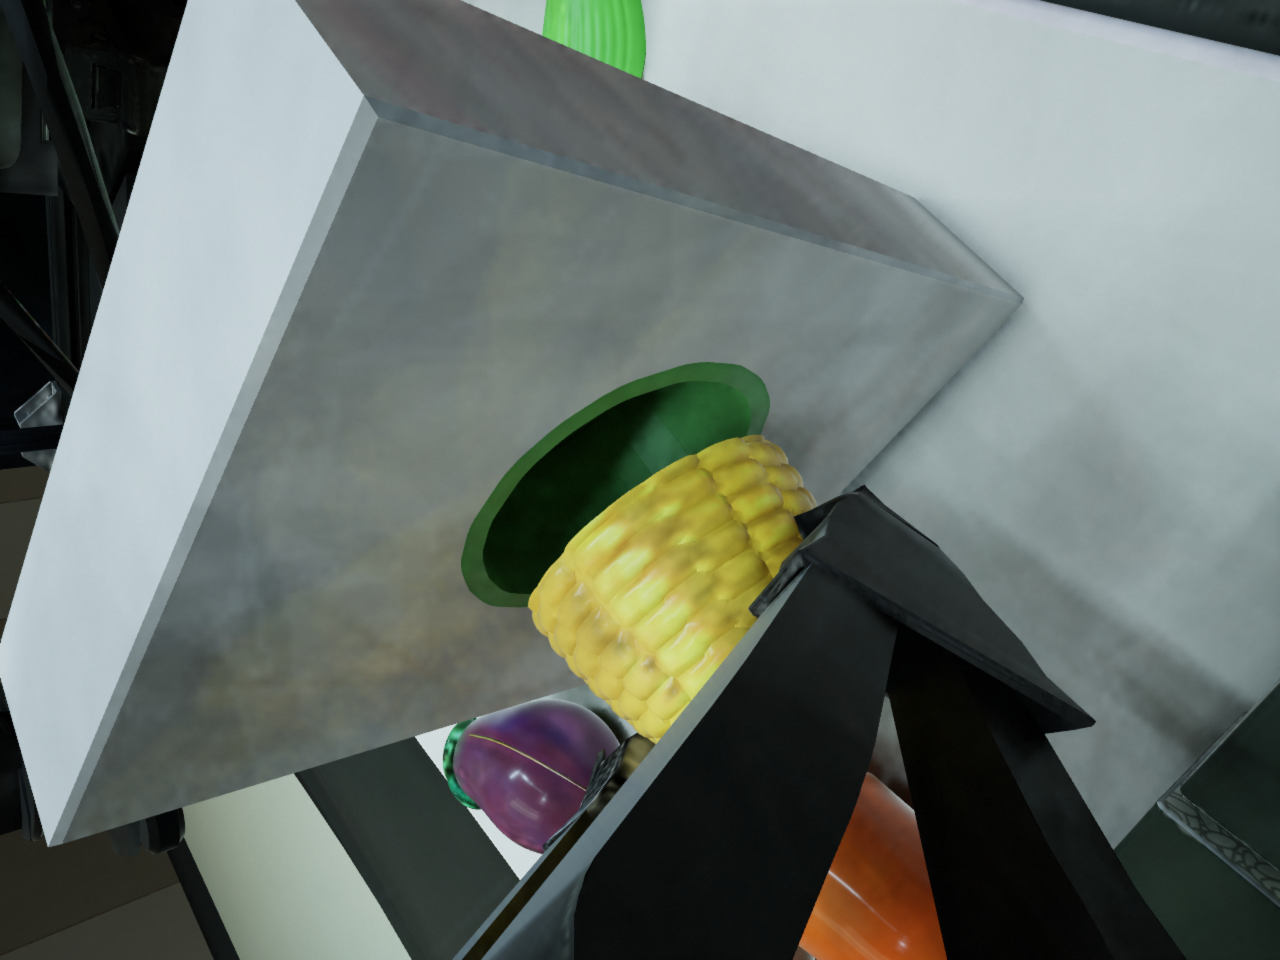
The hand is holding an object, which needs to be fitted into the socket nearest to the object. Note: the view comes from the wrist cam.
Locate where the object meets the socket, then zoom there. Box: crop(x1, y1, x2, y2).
crop(370, 140, 870, 640)
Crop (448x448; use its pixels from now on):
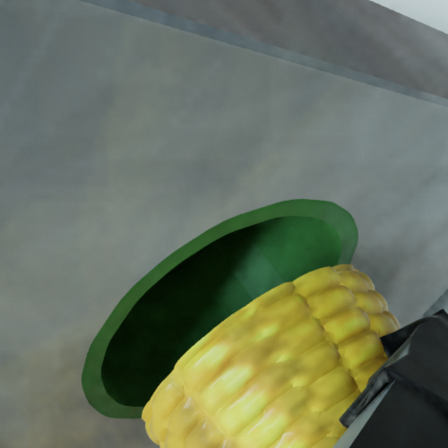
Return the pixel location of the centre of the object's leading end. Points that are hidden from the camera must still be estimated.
(253, 352)
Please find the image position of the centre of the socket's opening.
(224, 318)
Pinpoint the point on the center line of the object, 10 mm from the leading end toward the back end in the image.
(292, 406)
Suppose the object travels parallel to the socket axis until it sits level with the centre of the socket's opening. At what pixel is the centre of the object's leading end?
(234, 325)
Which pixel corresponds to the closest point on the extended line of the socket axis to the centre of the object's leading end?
(243, 346)
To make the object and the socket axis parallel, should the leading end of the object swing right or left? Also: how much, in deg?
1° right
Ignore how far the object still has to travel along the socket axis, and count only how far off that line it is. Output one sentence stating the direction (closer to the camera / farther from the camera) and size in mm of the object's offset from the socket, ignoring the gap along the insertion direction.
The object is 4 mm farther from the camera.
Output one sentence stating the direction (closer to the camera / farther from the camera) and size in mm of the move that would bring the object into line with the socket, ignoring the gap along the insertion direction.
Move it 4 mm closer to the camera.
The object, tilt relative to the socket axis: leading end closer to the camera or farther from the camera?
closer
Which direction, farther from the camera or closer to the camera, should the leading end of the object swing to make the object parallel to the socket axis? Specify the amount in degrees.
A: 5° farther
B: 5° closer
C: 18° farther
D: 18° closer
A
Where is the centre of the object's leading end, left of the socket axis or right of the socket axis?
right
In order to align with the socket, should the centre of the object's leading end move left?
yes
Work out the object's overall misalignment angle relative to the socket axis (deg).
6
